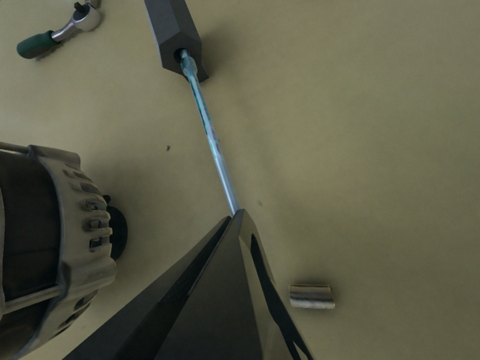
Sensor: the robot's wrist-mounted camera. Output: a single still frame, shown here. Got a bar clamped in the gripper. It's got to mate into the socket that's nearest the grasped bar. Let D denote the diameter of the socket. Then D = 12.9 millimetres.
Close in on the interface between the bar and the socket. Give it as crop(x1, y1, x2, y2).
crop(150, 10, 250, 110)
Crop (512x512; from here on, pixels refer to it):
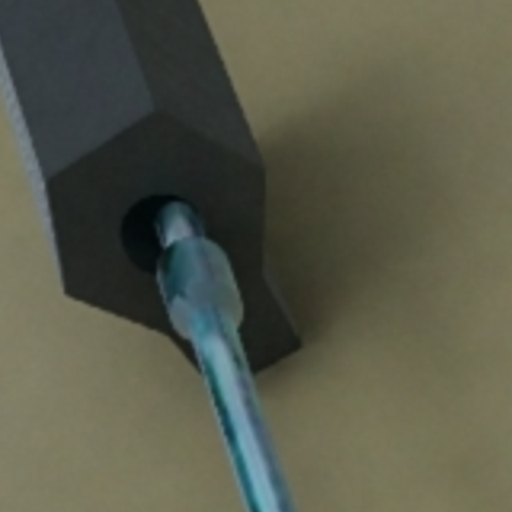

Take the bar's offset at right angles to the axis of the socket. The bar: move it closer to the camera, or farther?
Farther

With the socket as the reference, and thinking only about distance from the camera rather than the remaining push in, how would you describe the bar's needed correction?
Further from the camera

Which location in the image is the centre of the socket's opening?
[164, 236]

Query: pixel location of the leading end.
[176, 218]

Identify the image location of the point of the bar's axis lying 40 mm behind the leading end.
[247, 437]

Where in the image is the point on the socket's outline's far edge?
[178, 274]

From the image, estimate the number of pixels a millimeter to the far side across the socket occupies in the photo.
6.4

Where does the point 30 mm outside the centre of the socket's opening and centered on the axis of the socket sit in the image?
[220, 392]

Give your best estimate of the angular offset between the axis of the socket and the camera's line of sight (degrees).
39°

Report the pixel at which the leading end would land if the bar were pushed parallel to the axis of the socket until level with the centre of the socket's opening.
[174, 212]

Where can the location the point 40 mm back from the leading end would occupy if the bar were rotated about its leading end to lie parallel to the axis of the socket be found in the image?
[254, 433]

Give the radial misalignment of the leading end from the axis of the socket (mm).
4 mm
